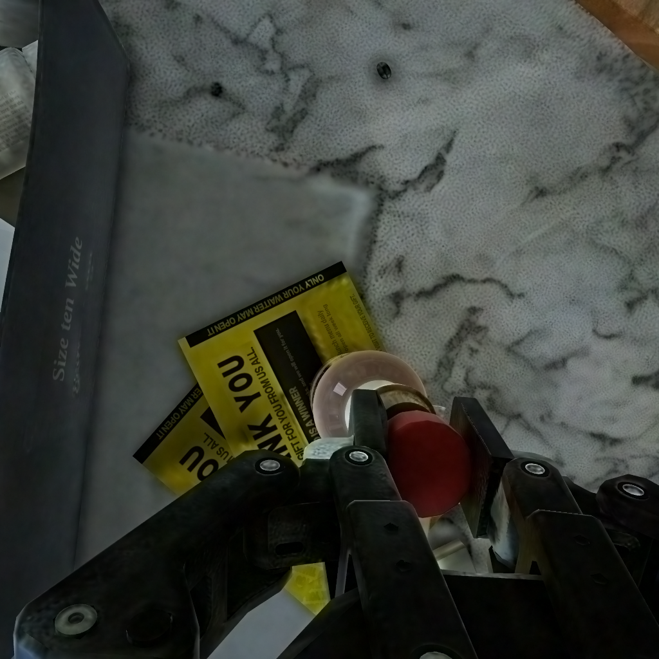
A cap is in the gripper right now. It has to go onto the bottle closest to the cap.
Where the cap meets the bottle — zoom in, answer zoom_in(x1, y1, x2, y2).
zoom_in(290, 380, 490, 580)
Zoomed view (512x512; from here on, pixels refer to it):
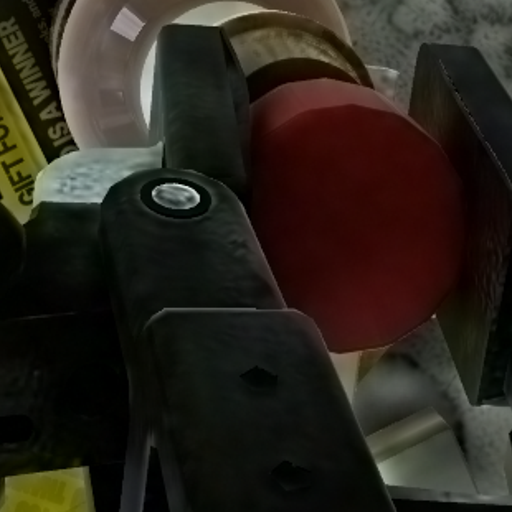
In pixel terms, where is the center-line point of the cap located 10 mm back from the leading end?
(337, 217)
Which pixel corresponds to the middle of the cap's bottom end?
(319, 189)
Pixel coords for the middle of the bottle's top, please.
(299, 141)
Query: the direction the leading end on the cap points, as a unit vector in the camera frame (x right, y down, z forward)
[-0.03, -0.06, 1.00]
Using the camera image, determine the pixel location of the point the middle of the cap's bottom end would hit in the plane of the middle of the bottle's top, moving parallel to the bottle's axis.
(310, 182)
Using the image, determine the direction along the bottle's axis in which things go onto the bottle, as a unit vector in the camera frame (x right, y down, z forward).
[-0.05, 0.05, 1.00]
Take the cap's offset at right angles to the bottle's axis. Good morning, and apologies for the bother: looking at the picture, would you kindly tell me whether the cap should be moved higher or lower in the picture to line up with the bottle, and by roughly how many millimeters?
Higher, by 4.4 mm
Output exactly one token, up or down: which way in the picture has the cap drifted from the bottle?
down
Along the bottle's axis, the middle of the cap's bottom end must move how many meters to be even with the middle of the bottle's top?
Can't tell exactly from nearly end-on: roughly 0.0000 to 0.0080 m. A look from the side would settle it.
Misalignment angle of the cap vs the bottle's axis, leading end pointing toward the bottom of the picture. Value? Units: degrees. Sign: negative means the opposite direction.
-6
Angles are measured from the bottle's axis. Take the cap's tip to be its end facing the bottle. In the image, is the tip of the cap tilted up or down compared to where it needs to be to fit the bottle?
up
